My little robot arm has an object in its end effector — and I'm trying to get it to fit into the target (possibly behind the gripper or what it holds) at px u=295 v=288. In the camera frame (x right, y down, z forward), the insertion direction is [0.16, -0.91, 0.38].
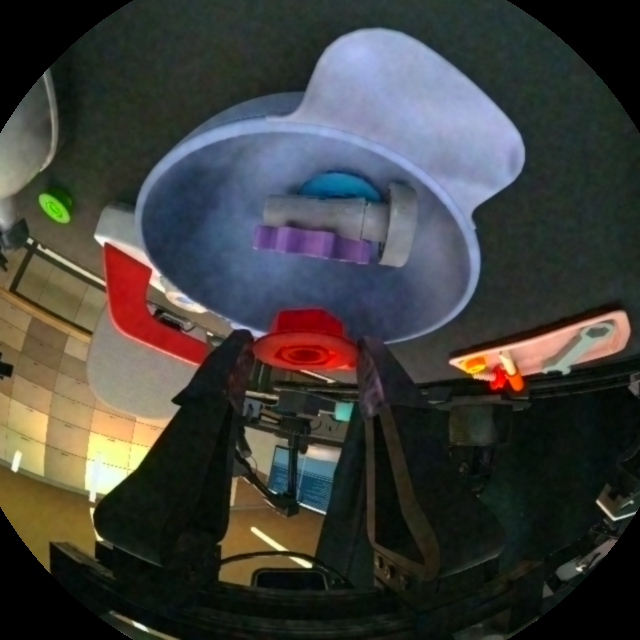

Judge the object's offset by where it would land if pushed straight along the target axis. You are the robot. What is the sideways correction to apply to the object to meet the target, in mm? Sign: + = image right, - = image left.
-7 mm
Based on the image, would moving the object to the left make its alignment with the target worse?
No
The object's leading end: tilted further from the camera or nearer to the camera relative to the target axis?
further
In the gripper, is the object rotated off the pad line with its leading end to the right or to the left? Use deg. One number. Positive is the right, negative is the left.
0
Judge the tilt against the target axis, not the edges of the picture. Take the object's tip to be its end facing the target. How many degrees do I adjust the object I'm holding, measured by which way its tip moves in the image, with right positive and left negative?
8°
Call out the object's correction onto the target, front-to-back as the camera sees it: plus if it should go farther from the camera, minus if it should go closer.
-9 mm
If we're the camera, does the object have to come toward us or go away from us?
toward us
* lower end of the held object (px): [306, 325]
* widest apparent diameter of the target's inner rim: 331 px
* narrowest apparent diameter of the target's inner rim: 200 px
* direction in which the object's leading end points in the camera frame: [0.01, -0.89, 0.46]
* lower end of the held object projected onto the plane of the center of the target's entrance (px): [310, 303]
